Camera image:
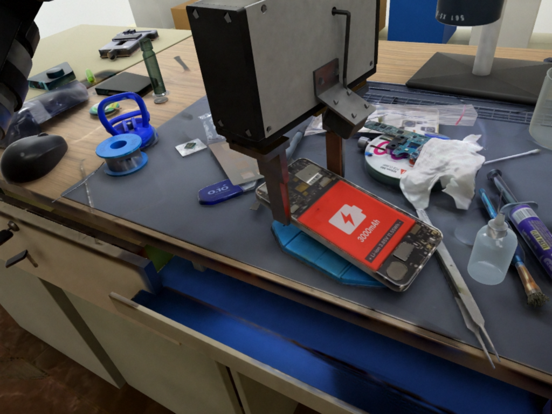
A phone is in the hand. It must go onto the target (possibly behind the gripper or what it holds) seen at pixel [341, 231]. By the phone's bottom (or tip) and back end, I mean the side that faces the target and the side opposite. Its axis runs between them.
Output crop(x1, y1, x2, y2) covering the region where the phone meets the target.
crop(210, 40, 520, 350)
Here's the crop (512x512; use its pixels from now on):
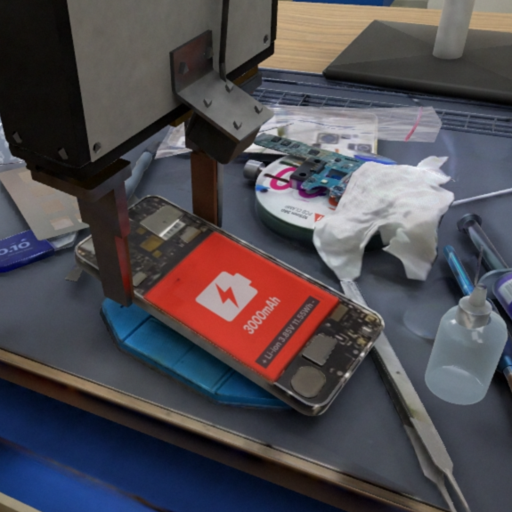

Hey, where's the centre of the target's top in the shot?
[216, 317]

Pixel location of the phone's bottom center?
[220, 294]

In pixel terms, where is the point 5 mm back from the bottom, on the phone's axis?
[221, 287]

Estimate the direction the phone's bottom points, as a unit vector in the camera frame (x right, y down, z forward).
[-0.02, 0.68, 0.73]

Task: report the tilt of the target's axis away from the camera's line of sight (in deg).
47 degrees

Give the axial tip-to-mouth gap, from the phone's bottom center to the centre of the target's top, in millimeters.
20.2 mm

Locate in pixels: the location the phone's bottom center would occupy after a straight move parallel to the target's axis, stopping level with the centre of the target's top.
[220, 321]

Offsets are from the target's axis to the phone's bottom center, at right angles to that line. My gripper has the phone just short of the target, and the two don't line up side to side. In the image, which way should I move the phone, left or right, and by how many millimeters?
Left, 2.2 mm

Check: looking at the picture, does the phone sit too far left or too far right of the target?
Too far right

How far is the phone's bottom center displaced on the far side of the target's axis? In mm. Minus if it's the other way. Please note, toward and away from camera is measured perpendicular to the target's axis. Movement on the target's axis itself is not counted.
-3.9

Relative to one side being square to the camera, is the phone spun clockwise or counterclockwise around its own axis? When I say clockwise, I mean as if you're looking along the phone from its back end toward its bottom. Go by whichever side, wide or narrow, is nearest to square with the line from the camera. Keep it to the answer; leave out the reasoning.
Clockwise

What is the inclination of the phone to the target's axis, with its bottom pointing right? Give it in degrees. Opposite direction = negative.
-8

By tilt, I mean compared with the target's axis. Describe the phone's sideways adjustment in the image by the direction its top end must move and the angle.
Left, 8°

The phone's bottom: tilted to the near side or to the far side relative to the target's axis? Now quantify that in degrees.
Far side, 7 degrees
